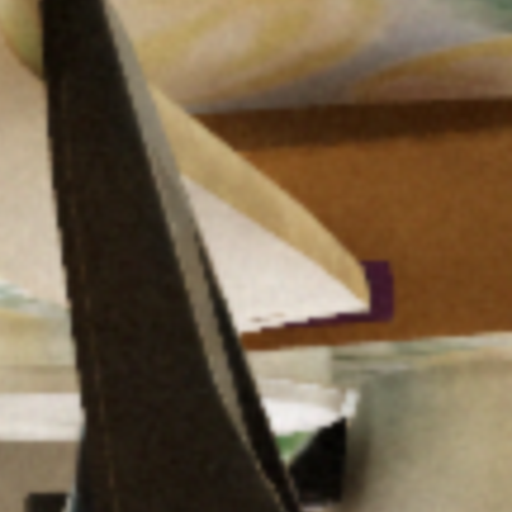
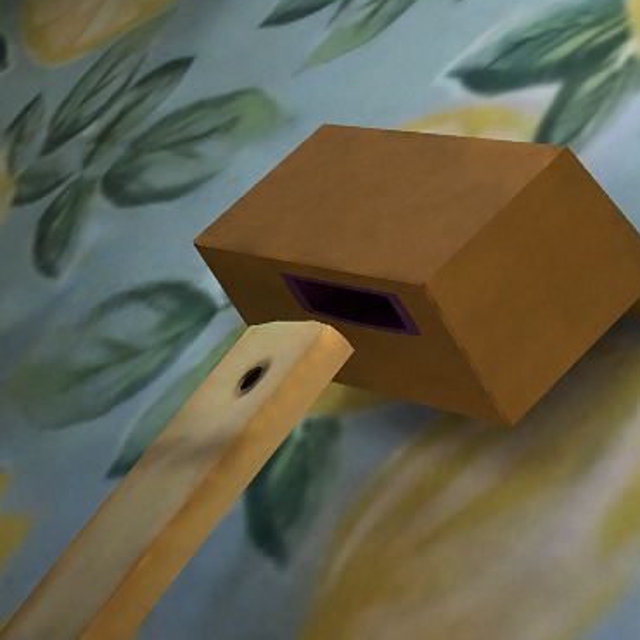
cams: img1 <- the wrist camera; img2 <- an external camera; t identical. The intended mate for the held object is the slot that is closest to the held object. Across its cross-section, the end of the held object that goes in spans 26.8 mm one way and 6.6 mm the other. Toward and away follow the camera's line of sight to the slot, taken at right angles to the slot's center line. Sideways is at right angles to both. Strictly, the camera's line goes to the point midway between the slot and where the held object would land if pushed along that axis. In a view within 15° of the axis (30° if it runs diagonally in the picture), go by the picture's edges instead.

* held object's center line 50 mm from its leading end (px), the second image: (113, 573)

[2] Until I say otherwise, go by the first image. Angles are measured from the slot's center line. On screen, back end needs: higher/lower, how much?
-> Lower, 6°

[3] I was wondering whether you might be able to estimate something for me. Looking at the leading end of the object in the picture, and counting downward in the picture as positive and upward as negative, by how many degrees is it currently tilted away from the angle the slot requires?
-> +6°

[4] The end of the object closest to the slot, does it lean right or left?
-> It leans right.
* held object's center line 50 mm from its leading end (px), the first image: (209, 270)
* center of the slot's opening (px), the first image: (274, 296)
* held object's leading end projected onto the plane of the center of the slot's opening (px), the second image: (341, 299)

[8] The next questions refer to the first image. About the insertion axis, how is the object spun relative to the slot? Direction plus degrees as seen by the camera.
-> CCW 7°

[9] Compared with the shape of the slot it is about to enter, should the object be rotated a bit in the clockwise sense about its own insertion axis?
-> Yes
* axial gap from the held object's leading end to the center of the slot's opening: 7.9 mm
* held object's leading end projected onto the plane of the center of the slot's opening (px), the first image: (286, 302)
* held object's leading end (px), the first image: (280, 304)
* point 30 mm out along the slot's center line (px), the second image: (219, 428)
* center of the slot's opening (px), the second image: (349, 305)

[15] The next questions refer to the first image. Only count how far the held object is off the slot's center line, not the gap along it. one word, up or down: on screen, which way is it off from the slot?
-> down

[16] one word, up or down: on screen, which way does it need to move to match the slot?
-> up
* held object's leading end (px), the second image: (307, 331)
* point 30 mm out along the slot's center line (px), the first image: (252, 303)

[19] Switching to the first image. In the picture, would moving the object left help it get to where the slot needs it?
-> Yes
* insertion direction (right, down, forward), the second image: [0.67, -0.63, 0.41]
